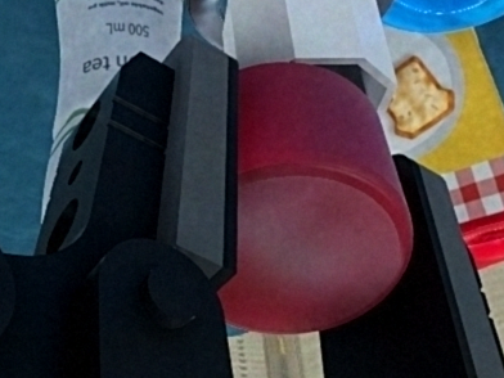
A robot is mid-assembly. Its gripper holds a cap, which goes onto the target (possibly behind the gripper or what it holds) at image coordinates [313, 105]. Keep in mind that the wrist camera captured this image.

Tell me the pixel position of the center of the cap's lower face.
(278, 151)

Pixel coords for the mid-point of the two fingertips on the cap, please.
(278, 179)

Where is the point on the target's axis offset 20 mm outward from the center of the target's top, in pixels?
(336, 232)

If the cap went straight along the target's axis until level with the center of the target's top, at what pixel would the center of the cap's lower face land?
(272, 111)

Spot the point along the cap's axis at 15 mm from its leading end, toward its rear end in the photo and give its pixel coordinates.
(287, 225)

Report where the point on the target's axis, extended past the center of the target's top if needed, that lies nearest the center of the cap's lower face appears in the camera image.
(321, 146)

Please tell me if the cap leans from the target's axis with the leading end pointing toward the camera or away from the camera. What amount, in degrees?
22° away

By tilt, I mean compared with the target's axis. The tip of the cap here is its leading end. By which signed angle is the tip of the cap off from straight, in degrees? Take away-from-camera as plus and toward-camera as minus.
+22°

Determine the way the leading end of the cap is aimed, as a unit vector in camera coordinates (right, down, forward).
[-0.01, -0.56, 0.83]
